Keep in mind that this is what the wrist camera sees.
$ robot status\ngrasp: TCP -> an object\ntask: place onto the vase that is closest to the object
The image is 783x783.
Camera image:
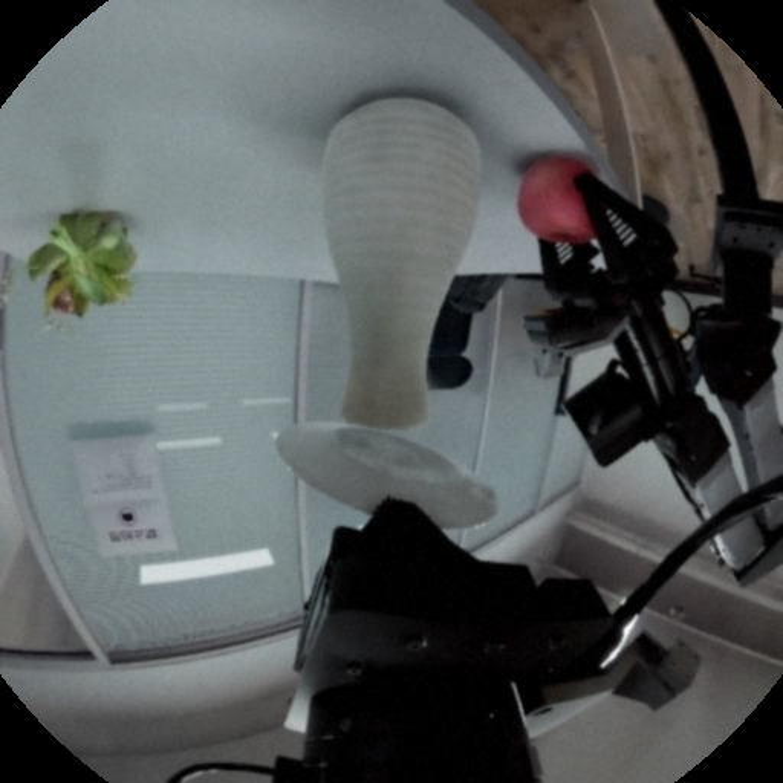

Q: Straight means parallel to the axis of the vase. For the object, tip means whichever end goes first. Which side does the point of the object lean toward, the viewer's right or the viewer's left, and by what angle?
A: The viewer's right, 13°
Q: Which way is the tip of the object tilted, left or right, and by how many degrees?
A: Right, 13 degrees
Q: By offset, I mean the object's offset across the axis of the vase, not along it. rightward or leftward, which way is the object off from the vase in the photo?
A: rightward
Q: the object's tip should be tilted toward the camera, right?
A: yes
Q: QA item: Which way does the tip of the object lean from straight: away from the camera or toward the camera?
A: The tip leans 5° away from the camera.
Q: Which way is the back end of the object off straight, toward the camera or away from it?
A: Toward the camera, by 5°.
